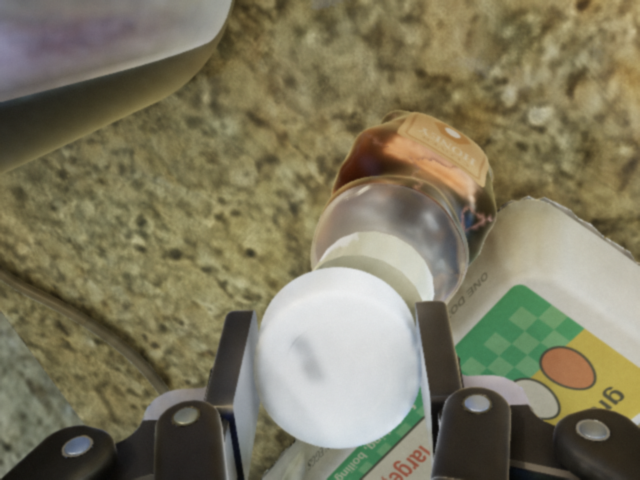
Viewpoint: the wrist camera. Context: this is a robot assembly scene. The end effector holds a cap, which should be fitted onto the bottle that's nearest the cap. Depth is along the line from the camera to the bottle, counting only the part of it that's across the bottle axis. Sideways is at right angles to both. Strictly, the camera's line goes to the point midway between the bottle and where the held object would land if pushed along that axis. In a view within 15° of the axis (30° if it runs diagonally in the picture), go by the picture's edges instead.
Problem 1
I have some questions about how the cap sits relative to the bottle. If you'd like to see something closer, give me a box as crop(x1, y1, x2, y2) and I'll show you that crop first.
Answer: crop(190, 150, 490, 450)
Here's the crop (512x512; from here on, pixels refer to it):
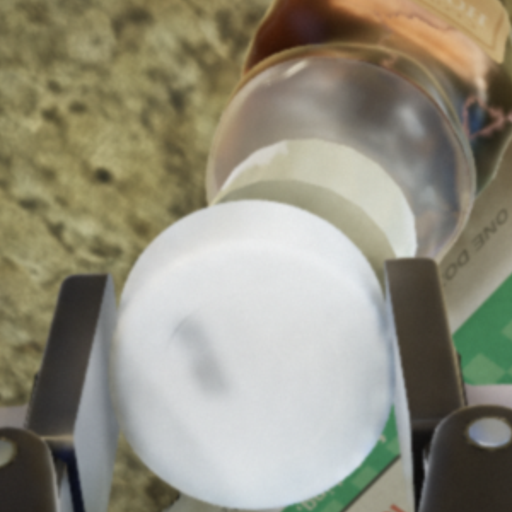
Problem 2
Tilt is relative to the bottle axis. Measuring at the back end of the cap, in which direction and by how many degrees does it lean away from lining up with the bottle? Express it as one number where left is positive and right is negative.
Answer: -9°
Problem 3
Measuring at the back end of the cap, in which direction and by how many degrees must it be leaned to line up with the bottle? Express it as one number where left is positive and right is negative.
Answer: +9°
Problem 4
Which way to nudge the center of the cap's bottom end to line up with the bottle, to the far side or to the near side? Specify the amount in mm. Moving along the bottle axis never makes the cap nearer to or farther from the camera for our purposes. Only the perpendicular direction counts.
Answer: 3 mm to the near side
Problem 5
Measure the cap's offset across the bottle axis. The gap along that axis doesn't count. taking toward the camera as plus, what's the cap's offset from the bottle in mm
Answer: -3 mm
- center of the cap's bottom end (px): (252, 330)
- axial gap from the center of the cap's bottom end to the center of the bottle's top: 14 mm
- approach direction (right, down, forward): [0.28, -0.39, 0.87]
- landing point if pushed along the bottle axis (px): (273, 285)
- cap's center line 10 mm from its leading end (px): (251, 355)
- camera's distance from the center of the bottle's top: 18.2 cm
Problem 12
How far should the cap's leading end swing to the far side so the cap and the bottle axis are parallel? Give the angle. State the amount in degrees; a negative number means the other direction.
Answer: -17
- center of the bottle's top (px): (293, 278)
